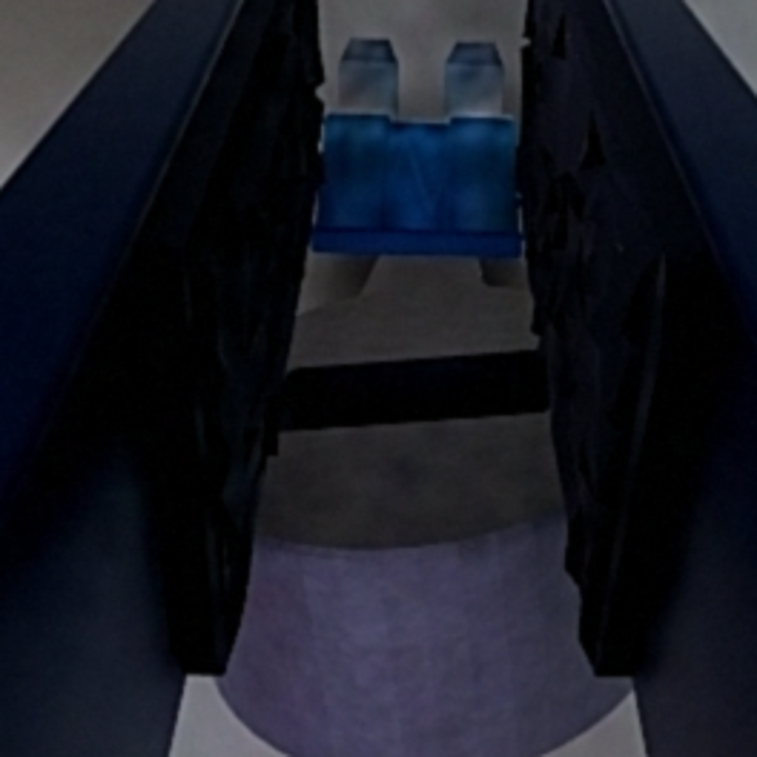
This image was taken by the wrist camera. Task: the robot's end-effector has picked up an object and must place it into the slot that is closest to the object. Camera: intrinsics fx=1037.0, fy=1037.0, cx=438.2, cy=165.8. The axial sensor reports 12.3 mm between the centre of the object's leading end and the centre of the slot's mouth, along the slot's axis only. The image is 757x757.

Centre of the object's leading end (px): [416, 249]
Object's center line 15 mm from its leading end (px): [421, 84]
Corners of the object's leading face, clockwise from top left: [315, 239], [517, 244], [523, 259], [309, 253]
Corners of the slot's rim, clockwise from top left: [288, 368], [542, 348], [551, 412], [267, 433]
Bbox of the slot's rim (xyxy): [267, 348, 551, 433]
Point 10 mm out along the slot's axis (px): [399, 289]
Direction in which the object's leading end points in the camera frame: [-0.03, 0.99, 0.17]
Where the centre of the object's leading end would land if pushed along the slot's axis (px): [430, 368]
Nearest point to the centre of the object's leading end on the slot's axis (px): [396, 266]
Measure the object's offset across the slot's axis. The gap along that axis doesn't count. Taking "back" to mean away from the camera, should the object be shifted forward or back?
forward
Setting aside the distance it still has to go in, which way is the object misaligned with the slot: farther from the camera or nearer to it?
Farther
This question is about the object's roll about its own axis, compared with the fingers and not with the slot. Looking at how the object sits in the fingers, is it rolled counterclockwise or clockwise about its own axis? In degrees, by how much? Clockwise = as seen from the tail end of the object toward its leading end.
0 degrees
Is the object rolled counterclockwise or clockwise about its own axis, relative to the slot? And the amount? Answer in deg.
Counterclockwise, 3 degrees
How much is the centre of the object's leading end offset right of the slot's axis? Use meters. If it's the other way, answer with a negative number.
0.002
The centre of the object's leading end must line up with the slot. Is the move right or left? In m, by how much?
Left, 0.002 m
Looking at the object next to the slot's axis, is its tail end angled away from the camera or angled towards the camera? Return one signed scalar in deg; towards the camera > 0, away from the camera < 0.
-8
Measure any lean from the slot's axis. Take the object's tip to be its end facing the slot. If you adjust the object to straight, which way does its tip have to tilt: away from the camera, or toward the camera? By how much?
Away from the camera, 8 degrees
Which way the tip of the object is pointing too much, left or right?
It points too much to the left.
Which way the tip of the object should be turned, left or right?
It should be turned to the right.
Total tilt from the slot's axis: 12 degrees
